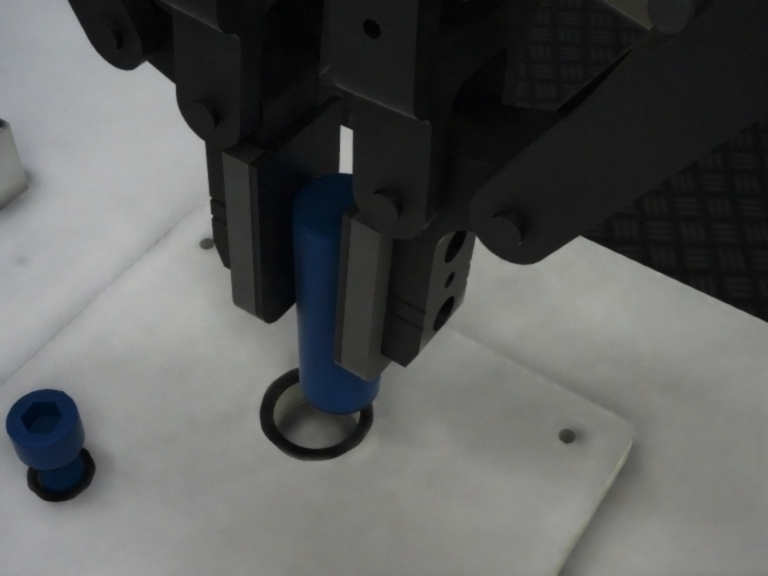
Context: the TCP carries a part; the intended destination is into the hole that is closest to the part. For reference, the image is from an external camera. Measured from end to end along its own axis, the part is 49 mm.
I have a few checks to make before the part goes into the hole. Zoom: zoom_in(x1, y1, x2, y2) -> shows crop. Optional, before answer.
zoom_in(180, 160, 520, 500)
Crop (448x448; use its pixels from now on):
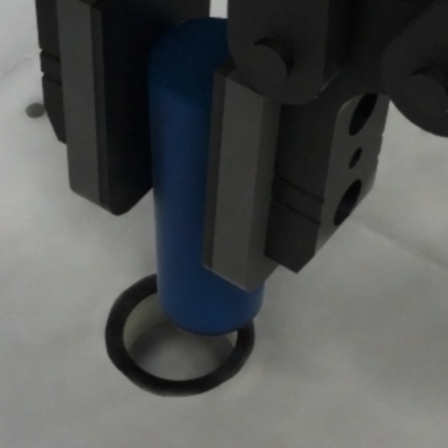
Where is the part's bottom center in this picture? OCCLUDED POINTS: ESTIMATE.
(210, 293)
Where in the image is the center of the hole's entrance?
(180, 331)
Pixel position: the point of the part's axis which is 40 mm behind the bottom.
(211, 109)
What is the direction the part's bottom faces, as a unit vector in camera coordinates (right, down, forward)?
[-0.03, 0.65, 0.76]
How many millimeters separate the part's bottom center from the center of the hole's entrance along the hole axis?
7.1 mm
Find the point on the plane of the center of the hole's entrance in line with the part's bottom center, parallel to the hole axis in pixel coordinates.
(211, 321)
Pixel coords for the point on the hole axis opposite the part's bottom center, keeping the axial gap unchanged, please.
(179, 304)
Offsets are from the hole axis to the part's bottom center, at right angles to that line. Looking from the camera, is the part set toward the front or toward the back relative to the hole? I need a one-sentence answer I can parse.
It is set toward the back.
